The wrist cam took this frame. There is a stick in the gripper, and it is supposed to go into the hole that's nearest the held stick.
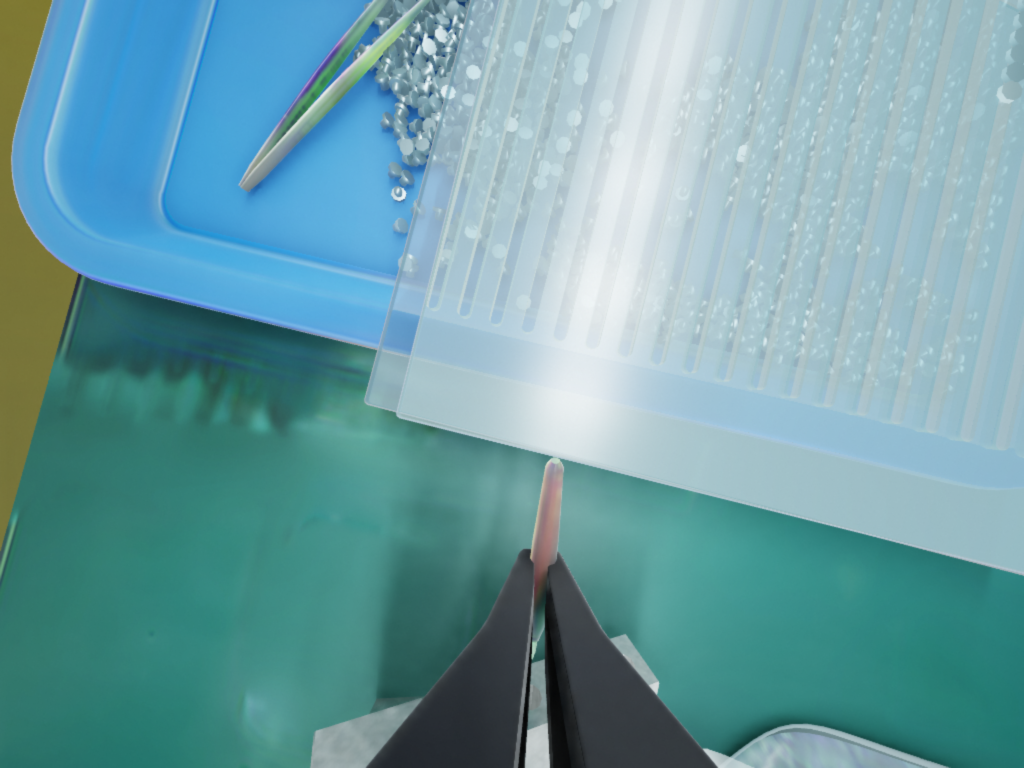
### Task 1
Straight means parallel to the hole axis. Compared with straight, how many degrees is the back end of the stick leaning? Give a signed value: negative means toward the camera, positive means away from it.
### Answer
-16°

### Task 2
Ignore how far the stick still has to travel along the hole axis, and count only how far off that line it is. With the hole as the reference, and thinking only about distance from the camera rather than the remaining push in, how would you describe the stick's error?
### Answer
Further from the camera than the target

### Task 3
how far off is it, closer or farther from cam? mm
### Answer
farther, 3.2 mm
